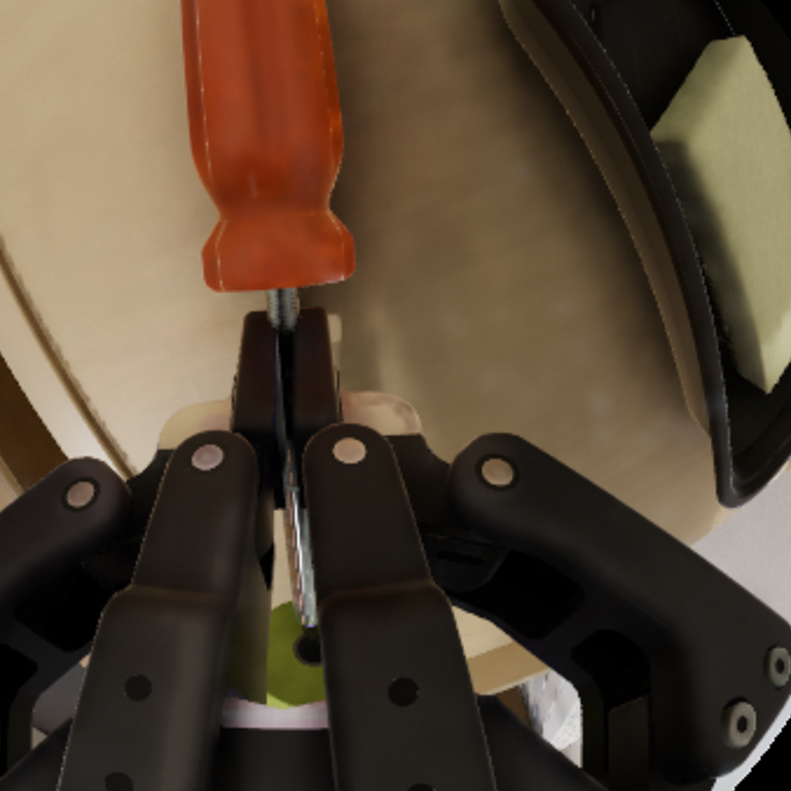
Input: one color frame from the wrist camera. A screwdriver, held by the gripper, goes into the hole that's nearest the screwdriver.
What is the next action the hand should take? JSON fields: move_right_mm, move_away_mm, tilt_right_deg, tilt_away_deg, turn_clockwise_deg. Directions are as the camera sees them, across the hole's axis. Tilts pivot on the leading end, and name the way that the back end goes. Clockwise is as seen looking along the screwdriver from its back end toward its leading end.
{"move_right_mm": 0.3, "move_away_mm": -2.2, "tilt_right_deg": 1, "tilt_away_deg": -8, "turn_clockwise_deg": 0}
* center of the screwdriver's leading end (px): [313, 639]
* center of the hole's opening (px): [315, 647]
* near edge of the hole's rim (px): [315, 663]
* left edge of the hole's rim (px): [297, 648]
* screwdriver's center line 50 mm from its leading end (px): [302, 512]
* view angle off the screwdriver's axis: 37°
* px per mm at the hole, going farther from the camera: 2.7
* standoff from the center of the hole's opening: 0.002 m
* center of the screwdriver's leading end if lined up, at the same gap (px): [314, 645]
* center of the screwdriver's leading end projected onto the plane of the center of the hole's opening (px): [313, 642]
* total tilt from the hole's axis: 8°
